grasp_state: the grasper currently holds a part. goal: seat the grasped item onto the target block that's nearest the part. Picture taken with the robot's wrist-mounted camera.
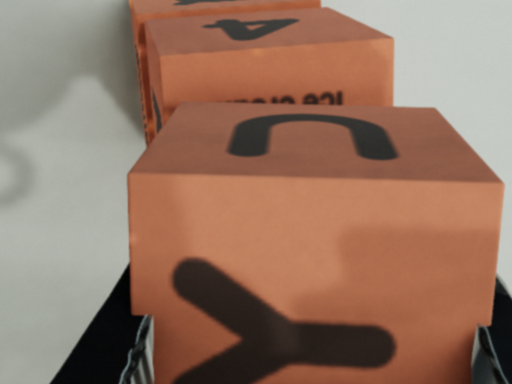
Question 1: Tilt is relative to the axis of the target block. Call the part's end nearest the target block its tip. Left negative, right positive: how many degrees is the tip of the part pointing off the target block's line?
14°
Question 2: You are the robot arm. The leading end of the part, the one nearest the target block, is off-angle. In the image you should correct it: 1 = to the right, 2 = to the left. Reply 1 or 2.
2
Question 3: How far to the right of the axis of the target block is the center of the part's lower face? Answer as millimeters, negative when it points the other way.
+1
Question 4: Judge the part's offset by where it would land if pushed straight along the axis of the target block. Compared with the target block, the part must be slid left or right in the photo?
Left
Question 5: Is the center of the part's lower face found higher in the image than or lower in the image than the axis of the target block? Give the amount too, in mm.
9 mm lower
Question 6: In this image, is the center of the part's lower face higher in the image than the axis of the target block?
no
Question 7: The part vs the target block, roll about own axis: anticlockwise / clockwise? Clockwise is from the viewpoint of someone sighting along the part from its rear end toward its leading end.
clockwise
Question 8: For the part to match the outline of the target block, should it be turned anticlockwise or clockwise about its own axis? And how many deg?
4° anticlockwise
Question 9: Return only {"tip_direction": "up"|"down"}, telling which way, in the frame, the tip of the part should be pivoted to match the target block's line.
{"tip_direction": "up"}
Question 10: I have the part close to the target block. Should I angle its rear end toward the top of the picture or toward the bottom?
Bottom
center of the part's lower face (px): [304, 224]
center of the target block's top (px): [284, 161]
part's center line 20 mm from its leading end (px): [305, 264]
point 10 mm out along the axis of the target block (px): [295, 176]
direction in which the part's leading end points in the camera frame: [0.02, -0.25, 0.97]
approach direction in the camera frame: [-0.22, -0.30, 0.93]
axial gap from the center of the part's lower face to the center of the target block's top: 14 mm
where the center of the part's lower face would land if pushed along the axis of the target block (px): [288, 199]
